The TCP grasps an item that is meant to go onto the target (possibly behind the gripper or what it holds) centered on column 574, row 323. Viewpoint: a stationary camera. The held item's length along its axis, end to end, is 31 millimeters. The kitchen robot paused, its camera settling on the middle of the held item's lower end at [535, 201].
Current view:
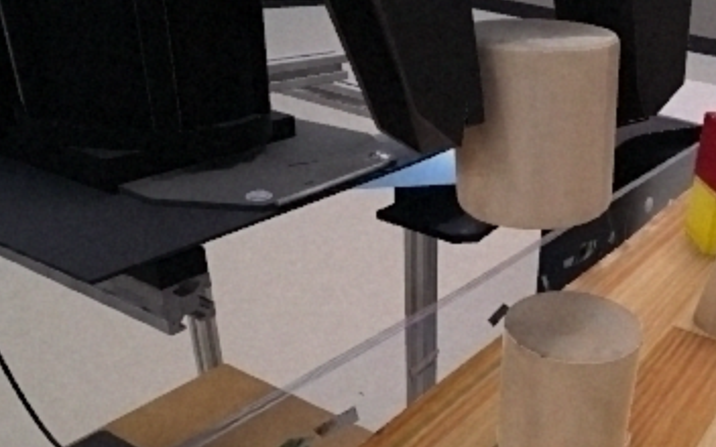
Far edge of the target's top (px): [575, 290]
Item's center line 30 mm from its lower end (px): [534, 34]
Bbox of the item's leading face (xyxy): [457, 175, 611, 232]
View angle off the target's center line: 59 degrees
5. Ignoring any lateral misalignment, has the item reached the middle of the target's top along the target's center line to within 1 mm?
No
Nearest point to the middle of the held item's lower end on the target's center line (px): [587, 211]
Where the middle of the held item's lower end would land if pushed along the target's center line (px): [526, 313]
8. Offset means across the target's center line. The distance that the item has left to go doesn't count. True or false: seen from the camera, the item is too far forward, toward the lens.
False
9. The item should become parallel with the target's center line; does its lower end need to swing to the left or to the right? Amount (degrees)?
Left, 4 degrees
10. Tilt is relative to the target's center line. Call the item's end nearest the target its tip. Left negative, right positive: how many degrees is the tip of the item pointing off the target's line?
4°
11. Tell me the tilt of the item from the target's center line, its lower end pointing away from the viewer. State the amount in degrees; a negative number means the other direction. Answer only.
+1
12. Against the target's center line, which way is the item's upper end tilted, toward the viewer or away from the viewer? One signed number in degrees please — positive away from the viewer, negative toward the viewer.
-1
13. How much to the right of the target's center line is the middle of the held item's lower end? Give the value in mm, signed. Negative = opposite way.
-10.0
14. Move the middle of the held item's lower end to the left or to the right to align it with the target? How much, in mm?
Right, 10.0 mm
